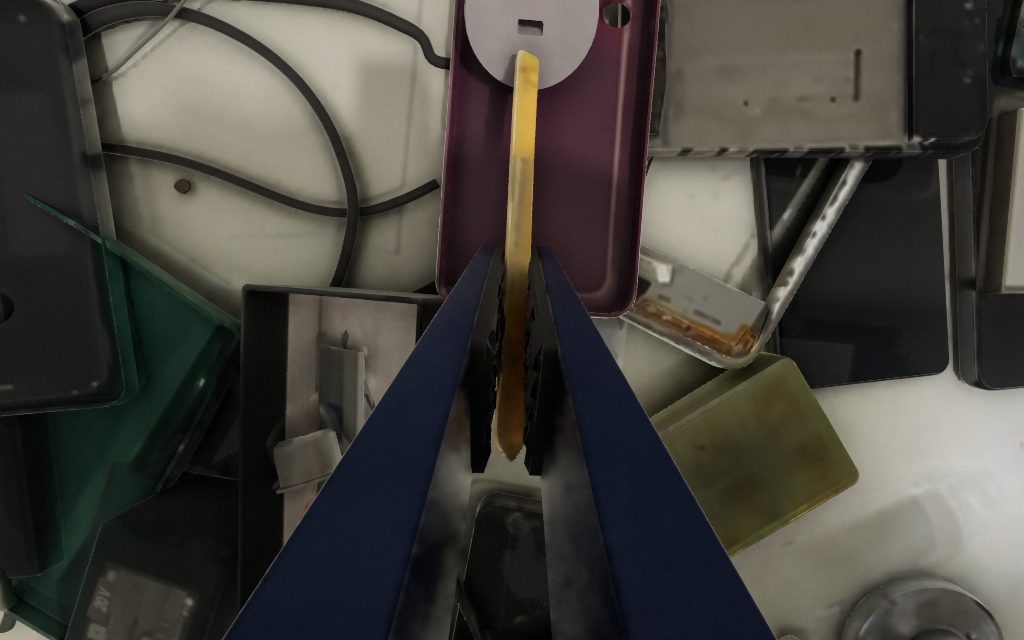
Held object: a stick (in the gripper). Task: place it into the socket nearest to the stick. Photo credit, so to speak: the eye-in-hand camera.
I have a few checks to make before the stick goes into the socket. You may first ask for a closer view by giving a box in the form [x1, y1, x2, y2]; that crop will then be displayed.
[460, 10, 620, 170]
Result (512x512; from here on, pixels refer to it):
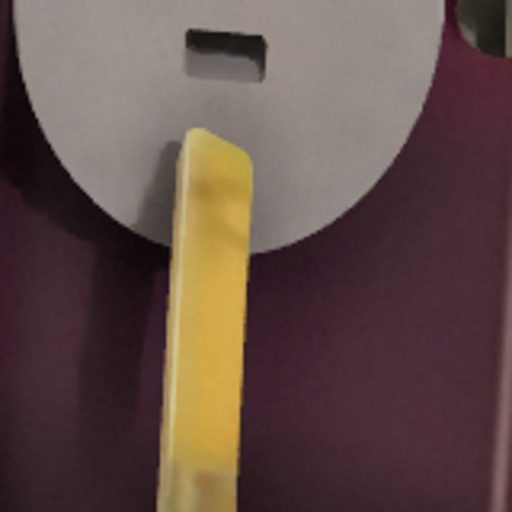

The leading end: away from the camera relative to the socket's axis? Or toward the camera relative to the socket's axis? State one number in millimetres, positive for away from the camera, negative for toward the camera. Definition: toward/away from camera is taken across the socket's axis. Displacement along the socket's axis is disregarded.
4

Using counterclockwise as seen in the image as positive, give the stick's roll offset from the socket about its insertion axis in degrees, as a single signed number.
-18

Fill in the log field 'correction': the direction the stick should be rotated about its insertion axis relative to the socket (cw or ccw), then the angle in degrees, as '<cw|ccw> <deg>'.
ccw 18

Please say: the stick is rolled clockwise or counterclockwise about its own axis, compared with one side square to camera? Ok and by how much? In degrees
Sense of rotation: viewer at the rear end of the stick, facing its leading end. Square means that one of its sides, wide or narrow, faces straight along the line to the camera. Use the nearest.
clockwise, 19 deg

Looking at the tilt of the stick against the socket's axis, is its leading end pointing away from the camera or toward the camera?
toward

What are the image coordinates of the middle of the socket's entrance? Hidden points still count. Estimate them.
(225, 56)

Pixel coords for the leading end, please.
(215, 149)

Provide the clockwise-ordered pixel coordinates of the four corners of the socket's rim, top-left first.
(185, 28), (268, 35), (263, 83), (183, 77)

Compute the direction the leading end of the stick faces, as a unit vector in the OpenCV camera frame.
[0.05, -0.98, 0.20]

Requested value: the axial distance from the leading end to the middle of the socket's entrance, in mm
5 mm

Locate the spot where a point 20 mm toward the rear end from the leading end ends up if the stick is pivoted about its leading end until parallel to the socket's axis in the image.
(201, 327)

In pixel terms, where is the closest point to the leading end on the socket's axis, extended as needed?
(222, 97)
